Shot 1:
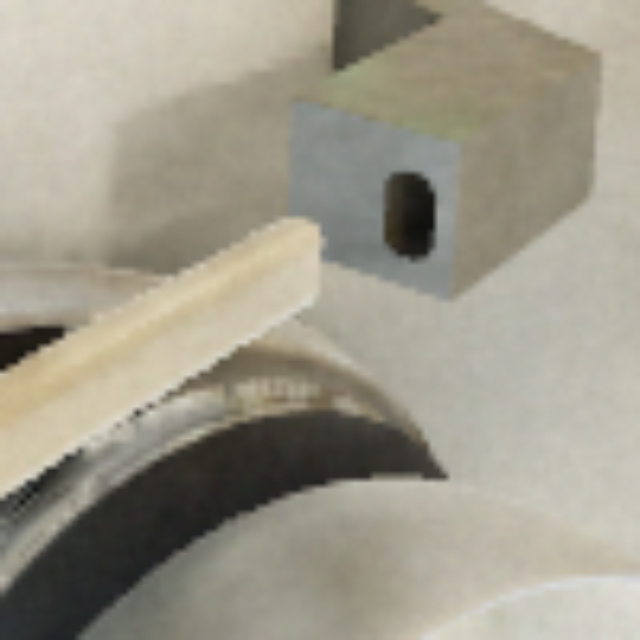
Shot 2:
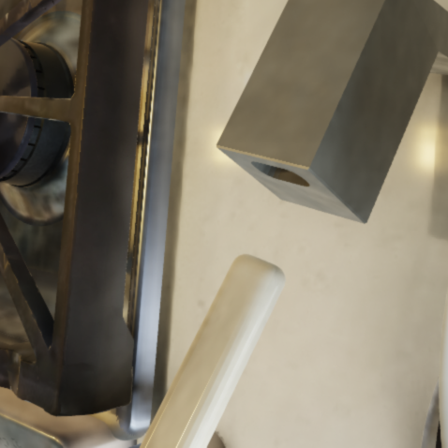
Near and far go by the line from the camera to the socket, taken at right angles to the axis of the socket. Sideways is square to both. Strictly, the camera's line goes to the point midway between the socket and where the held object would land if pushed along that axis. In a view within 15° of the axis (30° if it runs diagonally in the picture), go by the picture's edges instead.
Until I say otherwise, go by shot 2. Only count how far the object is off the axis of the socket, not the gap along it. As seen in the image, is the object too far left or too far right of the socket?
Too far right

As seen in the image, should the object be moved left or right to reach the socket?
Left

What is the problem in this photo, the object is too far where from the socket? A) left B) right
B

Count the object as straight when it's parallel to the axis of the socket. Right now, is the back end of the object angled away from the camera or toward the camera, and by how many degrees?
Away from the camera, 2 degrees

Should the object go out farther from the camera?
No
